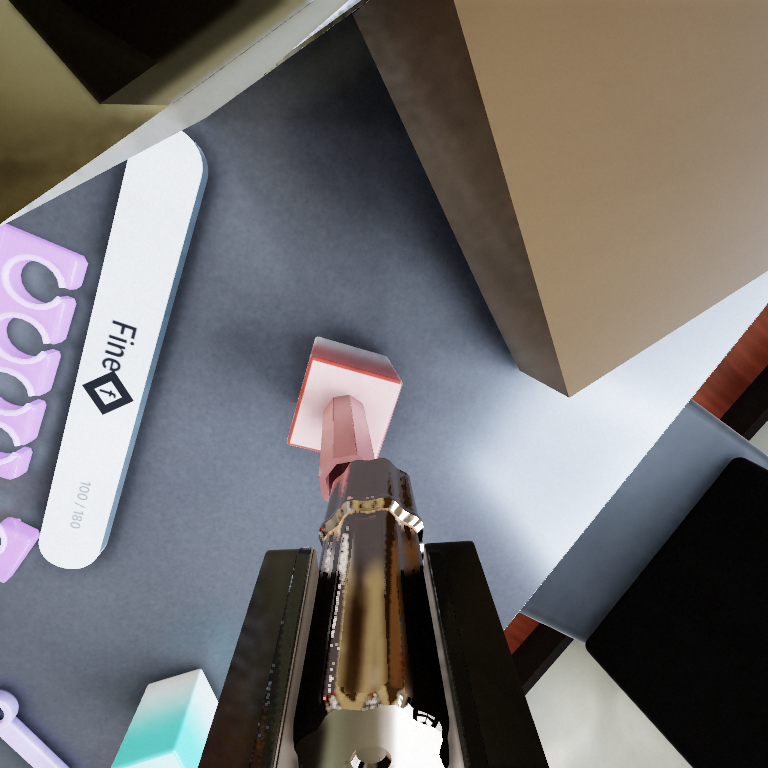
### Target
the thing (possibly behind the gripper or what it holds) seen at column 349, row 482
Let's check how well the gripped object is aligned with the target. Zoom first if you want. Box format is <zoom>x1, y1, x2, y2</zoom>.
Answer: <zoom>220, 398, 590, 768</zoom>
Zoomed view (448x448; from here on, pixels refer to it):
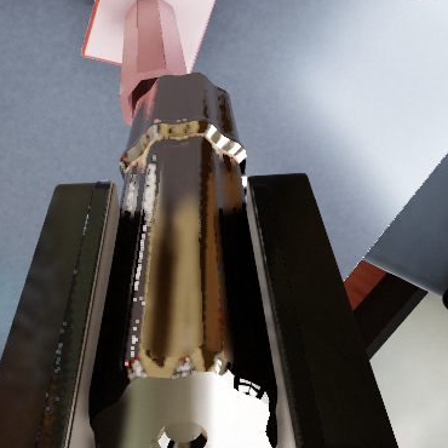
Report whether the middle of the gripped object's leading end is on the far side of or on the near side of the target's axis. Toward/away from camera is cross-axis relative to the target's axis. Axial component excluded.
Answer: Far side
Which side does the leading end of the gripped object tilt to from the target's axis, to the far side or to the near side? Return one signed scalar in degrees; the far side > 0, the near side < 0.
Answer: -1
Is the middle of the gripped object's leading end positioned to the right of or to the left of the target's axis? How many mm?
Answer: Right, 4.6 mm
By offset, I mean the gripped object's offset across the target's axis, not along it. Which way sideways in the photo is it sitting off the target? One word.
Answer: right
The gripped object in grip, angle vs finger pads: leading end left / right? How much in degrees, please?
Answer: Right, 1 degree
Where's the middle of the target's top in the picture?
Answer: (156, 102)
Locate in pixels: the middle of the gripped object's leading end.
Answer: (184, 115)
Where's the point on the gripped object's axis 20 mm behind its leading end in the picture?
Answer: (184, 197)
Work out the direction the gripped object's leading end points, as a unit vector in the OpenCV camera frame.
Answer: [-0.02, -0.29, 0.96]
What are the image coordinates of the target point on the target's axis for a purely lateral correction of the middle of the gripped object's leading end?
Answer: (157, 115)
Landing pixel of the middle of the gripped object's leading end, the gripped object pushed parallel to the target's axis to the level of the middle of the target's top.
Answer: (182, 102)
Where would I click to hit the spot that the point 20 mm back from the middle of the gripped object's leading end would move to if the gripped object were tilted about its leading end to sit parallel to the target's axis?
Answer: (198, 193)
